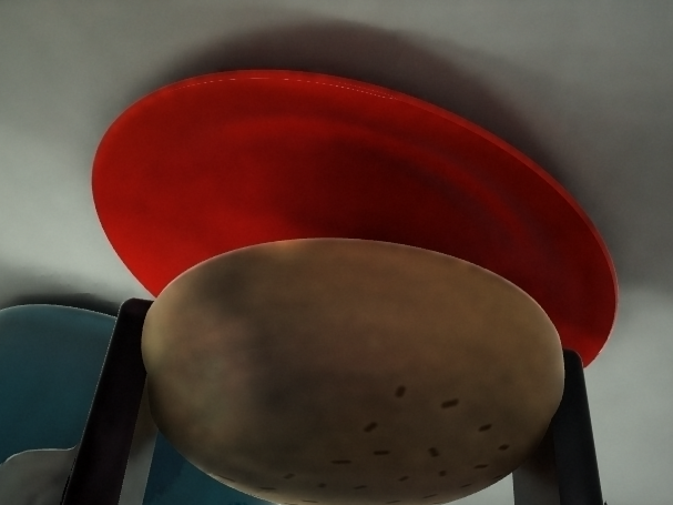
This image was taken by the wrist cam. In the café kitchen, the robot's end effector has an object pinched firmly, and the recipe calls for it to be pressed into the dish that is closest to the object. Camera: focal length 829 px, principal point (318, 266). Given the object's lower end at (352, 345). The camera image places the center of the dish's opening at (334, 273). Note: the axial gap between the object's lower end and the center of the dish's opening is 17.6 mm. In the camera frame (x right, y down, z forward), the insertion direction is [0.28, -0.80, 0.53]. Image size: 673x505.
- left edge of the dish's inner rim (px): (117, 204)
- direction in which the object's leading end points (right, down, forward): [0.07, -0.83, 0.55]

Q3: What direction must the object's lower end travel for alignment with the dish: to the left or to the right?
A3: left

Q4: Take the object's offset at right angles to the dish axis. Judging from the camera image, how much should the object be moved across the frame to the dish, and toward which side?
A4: 6.9 mm toward the left

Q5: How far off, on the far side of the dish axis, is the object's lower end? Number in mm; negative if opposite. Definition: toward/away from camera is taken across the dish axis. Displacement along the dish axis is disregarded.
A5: -8.2

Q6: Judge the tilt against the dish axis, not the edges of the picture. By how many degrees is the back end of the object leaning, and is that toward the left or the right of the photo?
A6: 12°, toward the right.

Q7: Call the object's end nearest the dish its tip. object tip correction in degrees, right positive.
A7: 12
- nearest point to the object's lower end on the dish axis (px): (307, 353)
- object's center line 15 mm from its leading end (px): (347, 429)
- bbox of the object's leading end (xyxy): [155, 231, 556, 423]
